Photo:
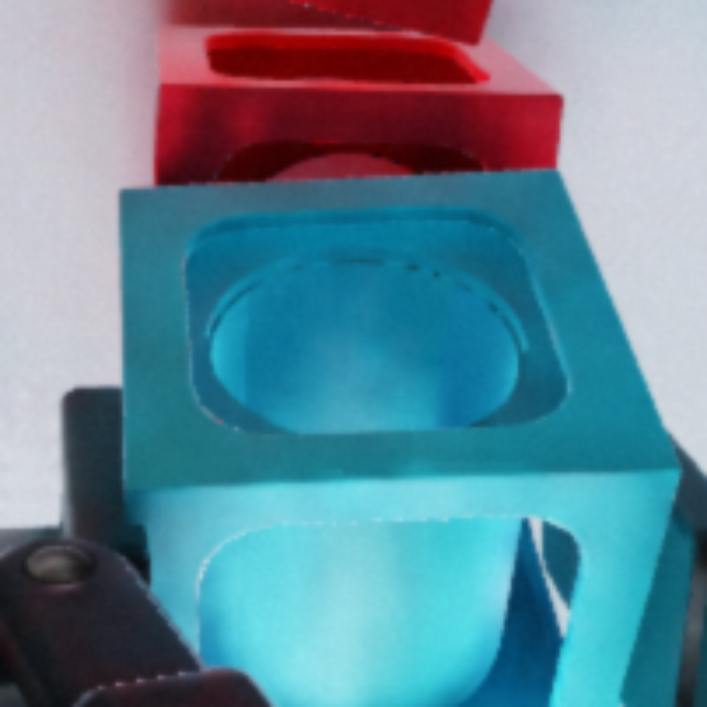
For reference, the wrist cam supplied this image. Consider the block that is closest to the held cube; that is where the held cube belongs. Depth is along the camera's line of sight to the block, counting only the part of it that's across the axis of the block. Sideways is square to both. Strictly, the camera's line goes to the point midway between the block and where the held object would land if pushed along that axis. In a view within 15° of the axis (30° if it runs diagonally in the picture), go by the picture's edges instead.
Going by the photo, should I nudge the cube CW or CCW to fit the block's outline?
Nudge it 2.1° CW.

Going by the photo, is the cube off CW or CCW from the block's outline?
It's off 2.1° CCW.

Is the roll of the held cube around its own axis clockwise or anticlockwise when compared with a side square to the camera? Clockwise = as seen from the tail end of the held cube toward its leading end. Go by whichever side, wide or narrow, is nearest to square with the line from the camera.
Clockwise

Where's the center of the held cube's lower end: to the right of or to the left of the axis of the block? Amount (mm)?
Left, 4.8 mm

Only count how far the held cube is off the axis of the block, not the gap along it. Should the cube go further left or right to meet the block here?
right

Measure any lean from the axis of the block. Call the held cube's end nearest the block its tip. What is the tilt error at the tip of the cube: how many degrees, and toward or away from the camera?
19.5° toward the camera

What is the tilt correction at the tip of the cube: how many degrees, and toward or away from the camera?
19.5° away from the camera

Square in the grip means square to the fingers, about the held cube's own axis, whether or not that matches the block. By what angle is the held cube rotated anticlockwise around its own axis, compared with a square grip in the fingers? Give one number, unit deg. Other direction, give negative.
+1.7

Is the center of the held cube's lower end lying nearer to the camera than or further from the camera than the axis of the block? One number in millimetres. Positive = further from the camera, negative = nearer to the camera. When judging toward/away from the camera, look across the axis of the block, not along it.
+2.7
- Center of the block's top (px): (349, 282)
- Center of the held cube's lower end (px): (325, 347)
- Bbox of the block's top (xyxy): [149, 85, 567, 468]
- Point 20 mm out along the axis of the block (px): (371, 339)
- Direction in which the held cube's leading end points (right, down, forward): [0.00, -0.60, 0.80]
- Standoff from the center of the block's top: 10.8 mm
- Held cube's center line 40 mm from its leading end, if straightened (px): (371, 500)
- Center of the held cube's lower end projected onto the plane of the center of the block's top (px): (316, 316)
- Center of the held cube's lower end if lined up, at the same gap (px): (360, 311)
